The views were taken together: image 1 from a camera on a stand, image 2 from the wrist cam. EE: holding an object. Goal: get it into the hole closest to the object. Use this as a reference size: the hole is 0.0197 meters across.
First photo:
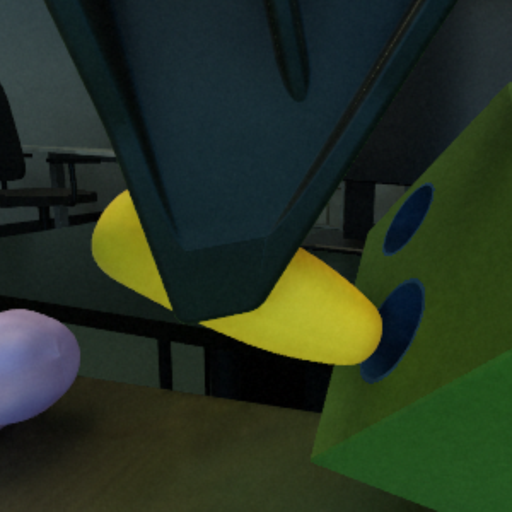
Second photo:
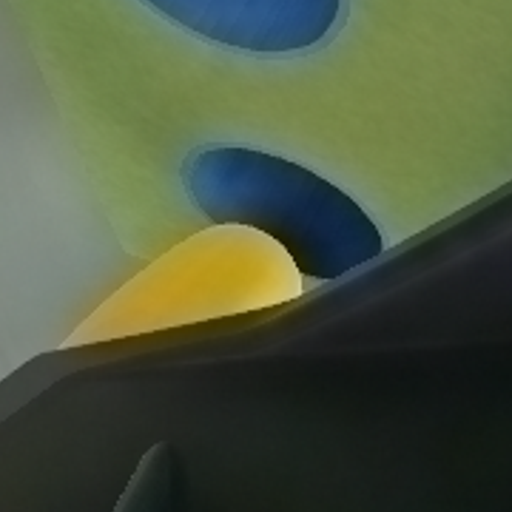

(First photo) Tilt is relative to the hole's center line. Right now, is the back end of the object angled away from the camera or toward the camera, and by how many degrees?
Away from the camera, 7 degrees

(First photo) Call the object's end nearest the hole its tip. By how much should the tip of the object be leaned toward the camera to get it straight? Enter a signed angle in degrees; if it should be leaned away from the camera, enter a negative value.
-7°

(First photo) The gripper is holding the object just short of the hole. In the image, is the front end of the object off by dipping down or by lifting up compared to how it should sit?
up

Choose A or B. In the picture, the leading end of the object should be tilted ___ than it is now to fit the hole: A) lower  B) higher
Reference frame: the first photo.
A

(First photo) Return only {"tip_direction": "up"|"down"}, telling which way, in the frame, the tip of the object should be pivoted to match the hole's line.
{"tip_direction": "down"}

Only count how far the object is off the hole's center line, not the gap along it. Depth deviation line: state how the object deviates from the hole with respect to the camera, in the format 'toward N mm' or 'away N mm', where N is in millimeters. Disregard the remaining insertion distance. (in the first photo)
toward 0.8 mm

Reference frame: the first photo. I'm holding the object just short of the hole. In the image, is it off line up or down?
down

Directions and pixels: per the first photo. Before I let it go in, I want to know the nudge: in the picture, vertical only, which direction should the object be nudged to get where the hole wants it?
Up

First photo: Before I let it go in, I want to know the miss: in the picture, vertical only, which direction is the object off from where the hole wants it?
Down
